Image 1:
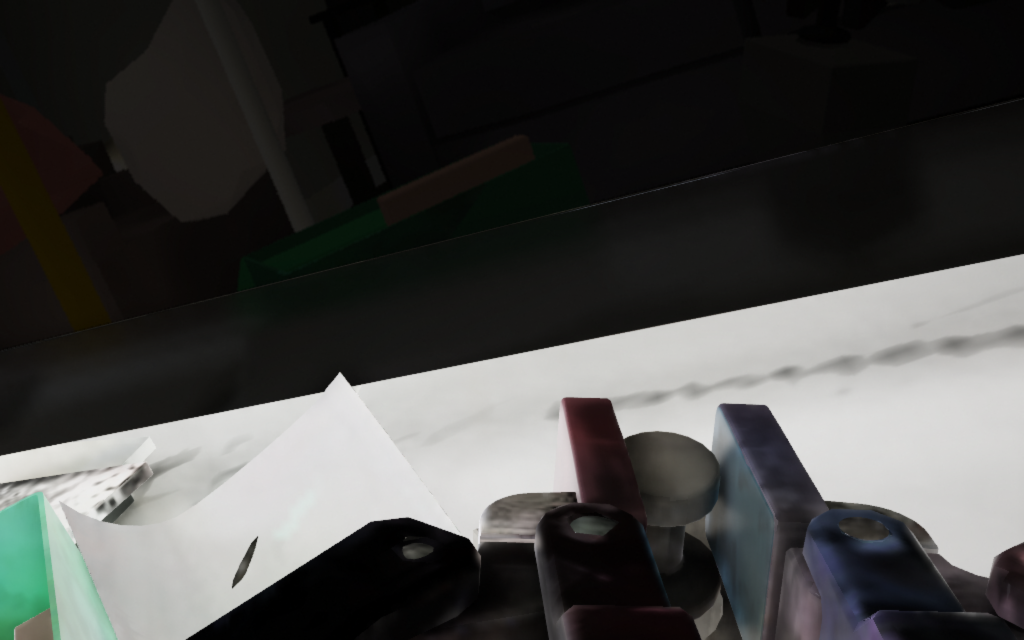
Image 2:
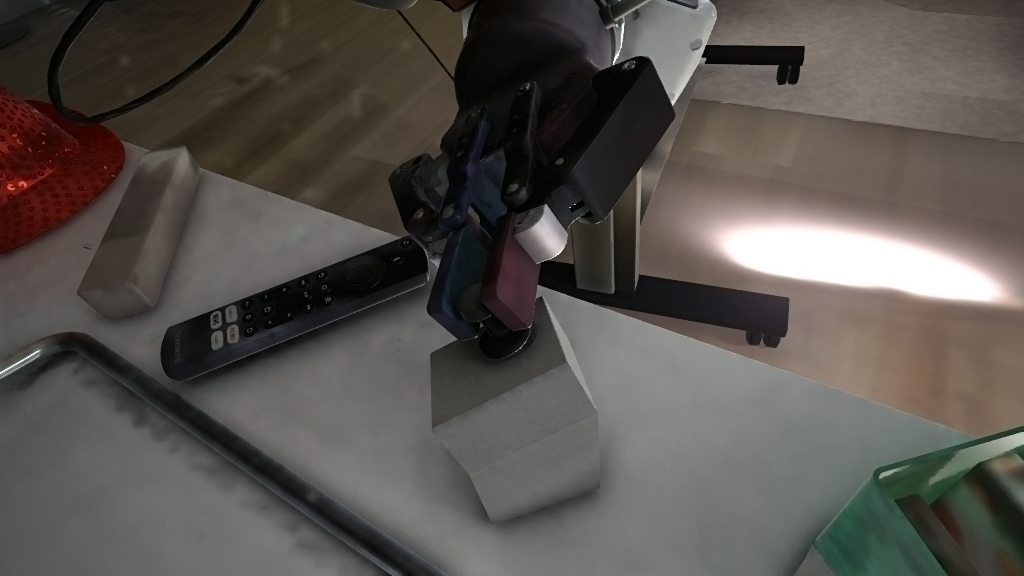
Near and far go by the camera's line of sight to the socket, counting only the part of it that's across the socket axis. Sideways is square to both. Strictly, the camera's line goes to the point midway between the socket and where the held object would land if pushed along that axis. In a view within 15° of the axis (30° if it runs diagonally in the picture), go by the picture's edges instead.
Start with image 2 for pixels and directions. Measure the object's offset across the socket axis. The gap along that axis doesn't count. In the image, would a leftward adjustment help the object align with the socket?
No
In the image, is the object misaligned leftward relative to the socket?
Yes
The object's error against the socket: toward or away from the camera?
Toward
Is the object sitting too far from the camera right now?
No
